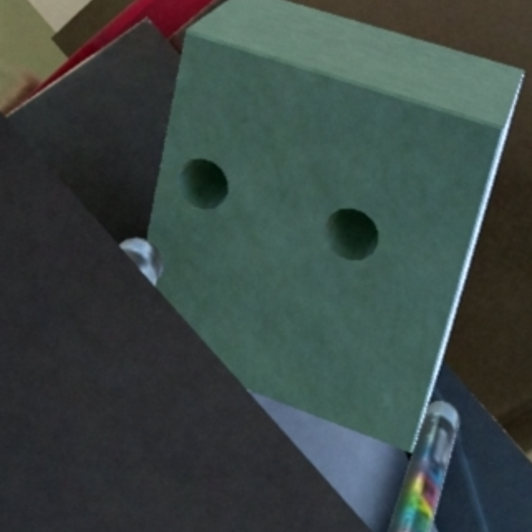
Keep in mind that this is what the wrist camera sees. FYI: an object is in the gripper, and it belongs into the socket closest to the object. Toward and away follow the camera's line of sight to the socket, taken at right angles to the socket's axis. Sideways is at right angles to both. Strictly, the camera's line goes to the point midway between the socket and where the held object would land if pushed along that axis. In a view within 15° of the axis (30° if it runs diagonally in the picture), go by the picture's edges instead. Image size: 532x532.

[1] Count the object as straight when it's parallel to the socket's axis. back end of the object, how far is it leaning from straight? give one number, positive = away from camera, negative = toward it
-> -15°
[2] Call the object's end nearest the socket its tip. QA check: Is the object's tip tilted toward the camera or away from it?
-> The tip is tilted 15° away from the camera.
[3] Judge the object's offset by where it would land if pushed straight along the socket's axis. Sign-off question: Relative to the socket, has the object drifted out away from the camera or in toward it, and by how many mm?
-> Out away from the camera, 7.2 mm
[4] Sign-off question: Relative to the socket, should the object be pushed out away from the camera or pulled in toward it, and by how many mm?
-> In toward the camera, 7.2 mm
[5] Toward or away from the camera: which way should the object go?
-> Toward the camera
